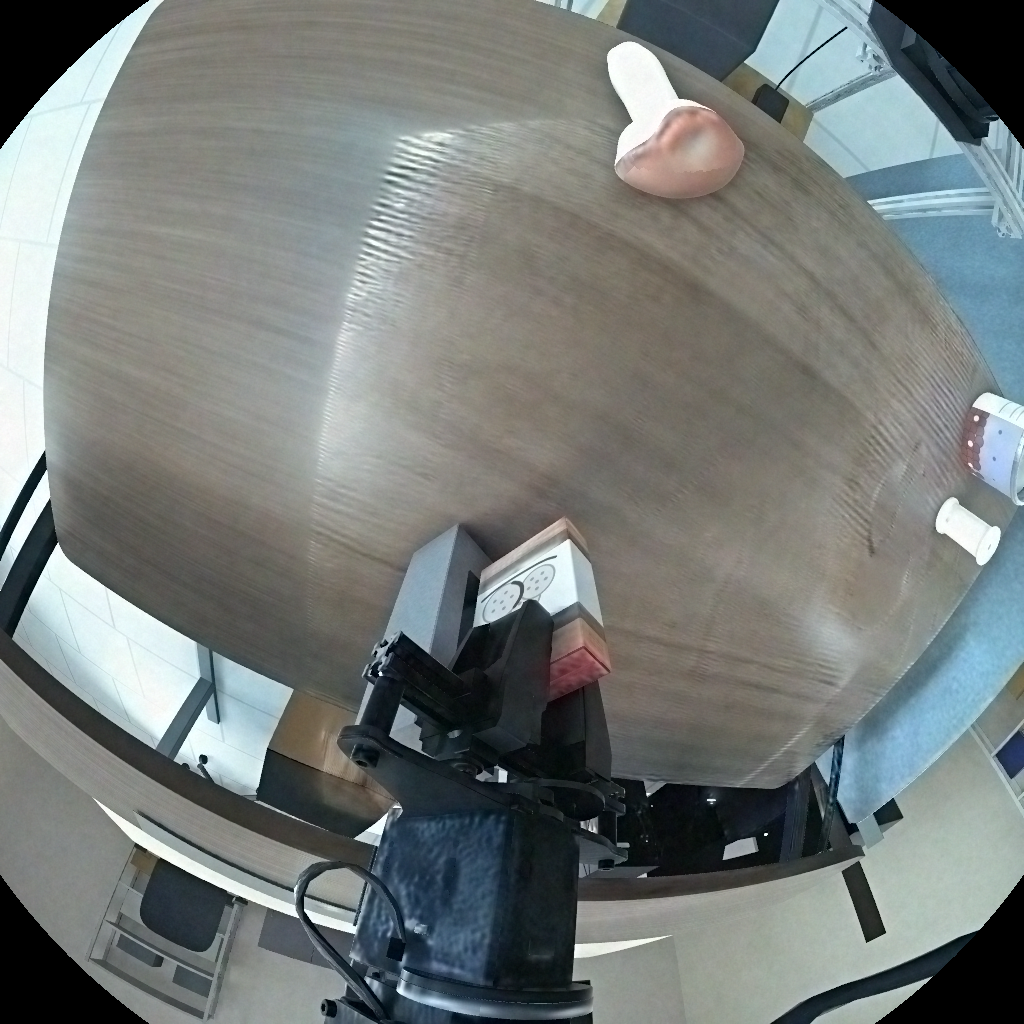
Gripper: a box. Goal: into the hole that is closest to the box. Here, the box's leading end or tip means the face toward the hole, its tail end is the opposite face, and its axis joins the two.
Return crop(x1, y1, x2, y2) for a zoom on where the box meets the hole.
crop(350, 550, 670, 870)
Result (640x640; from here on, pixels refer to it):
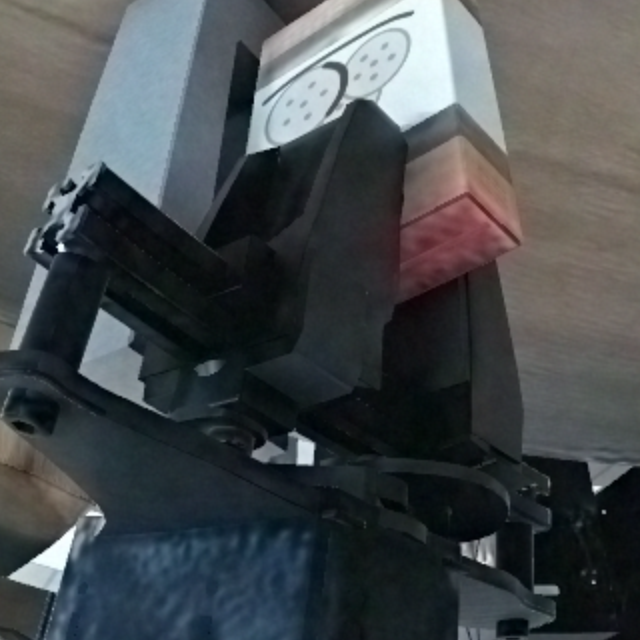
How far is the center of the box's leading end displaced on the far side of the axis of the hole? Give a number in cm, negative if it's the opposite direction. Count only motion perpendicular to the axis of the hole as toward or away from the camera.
0.0
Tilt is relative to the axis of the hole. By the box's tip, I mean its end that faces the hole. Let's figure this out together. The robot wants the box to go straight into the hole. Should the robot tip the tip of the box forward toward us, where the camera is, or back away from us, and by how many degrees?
Forward toward us, 4 degrees.
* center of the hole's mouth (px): (248, 173)
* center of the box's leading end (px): (270, 175)
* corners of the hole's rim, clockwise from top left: (237, 36), (282, 84), (263, 352), (198, 302)
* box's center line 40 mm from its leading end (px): (440, 78)
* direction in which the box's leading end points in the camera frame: [-0.78, 0.54, 0.32]
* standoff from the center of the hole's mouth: 0.4 cm
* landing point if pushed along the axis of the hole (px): (254, 184)
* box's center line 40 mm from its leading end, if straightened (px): (446, 80)
